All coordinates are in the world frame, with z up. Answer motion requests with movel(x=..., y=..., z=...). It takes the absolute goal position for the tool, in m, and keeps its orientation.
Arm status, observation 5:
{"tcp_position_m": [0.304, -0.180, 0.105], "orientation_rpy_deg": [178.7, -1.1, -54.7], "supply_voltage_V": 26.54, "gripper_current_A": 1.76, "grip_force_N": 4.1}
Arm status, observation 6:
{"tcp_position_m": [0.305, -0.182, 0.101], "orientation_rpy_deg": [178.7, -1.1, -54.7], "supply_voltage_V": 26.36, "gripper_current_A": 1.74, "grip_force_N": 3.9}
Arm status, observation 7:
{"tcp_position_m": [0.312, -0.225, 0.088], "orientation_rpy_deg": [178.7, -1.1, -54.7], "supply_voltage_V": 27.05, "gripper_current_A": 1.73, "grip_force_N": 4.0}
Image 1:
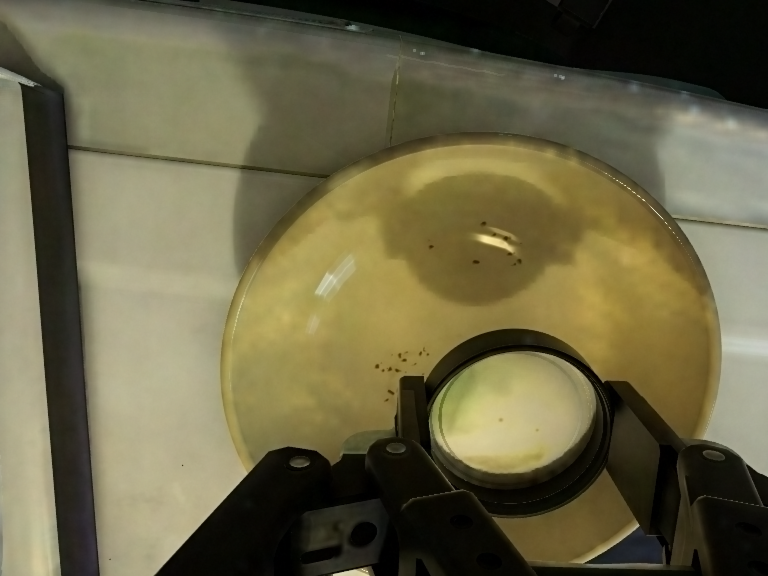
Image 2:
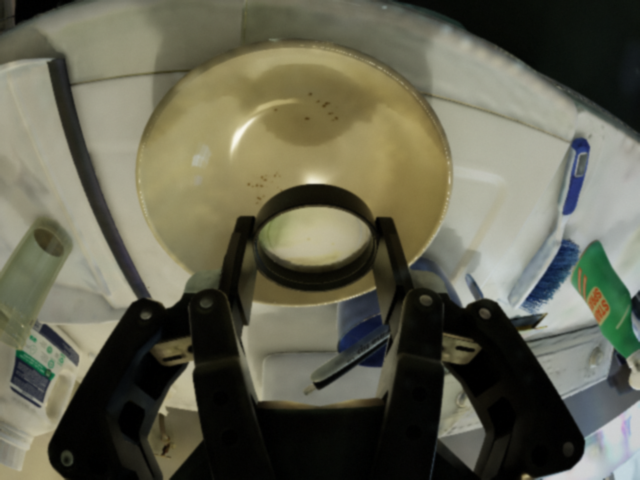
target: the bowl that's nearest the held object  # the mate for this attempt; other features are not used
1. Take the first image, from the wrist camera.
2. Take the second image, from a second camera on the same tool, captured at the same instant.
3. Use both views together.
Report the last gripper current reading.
1.73 A
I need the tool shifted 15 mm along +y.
movel(x=0.312, y=-0.210, z=0.088)
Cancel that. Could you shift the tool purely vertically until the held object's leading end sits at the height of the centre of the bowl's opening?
movel(x=0.312, y=-0.225, z=0.078)
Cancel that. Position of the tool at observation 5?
[0.304, -0.180, 0.105]
